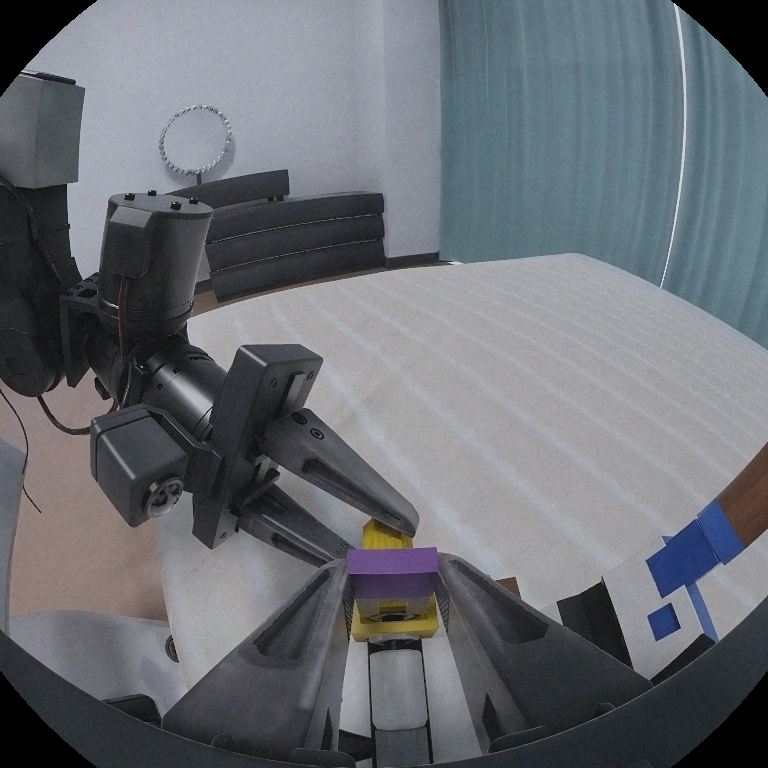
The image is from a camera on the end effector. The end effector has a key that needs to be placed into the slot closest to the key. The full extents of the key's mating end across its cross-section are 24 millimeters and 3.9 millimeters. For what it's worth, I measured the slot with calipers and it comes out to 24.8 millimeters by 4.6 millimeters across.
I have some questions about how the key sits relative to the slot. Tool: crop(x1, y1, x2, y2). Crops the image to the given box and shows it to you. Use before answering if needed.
crop(330, 530, 460, 660)
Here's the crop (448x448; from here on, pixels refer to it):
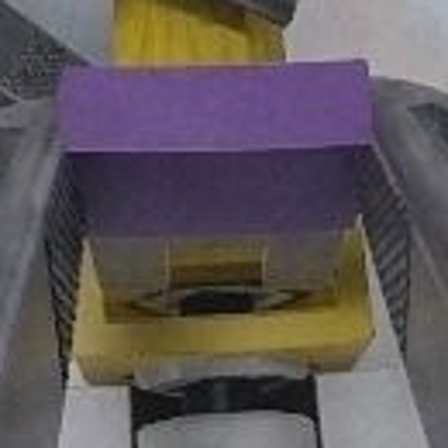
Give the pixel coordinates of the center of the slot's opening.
(219, 291)
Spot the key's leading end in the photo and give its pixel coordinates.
(216, 283)
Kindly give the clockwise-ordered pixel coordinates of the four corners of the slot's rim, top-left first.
(103, 269), (332, 256), (338, 309), (104, 322)
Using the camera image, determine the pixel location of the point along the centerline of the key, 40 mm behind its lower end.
(216, 121)
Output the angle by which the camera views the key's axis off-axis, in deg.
19.3°
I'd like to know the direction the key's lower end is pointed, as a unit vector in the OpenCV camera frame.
[0.02, 0.86, 0.52]
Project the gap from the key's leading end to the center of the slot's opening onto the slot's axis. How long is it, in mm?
Can't tell exactly from nearly end-on: probably 0 to 13 mm. A look from the side would help.
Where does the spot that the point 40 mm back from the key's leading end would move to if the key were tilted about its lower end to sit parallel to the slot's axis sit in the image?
(222, 158)
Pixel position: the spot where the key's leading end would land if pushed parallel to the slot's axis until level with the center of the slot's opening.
(215, 289)
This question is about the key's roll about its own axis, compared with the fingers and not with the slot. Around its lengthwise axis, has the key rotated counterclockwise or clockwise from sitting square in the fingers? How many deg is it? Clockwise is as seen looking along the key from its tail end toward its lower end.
Clockwise, 1.8°
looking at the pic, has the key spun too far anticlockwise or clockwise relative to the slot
clockwise
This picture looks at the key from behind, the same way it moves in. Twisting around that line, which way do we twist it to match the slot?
Counterclockwise.
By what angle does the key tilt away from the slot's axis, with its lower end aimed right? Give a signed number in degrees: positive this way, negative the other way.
+0.6
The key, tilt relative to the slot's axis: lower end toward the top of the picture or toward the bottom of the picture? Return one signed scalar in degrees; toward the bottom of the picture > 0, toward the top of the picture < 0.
+4.7
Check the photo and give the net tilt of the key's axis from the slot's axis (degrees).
4.8°
